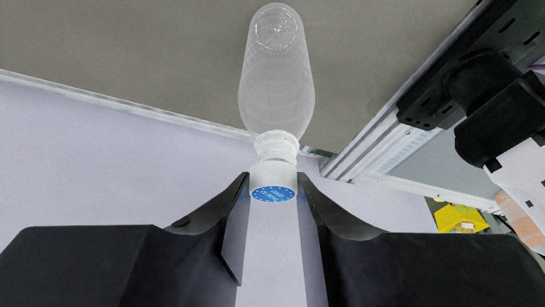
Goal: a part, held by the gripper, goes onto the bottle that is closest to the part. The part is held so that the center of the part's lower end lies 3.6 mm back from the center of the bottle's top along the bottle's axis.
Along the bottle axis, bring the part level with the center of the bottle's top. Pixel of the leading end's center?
[273, 167]

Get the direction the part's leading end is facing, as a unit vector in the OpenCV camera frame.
[0.01, -0.85, 0.52]

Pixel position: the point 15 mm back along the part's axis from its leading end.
[273, 194]

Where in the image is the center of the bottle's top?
[276, 169]

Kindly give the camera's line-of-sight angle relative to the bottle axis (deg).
55°

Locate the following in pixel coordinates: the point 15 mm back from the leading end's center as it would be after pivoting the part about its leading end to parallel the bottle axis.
[273, 192]

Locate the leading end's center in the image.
[273, 171]

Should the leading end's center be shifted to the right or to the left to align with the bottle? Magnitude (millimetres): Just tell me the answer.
right, 2.0 mm

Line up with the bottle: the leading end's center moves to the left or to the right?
right

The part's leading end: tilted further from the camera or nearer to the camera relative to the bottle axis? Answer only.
nearer

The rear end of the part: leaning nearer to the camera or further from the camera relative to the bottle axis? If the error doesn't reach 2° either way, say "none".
further
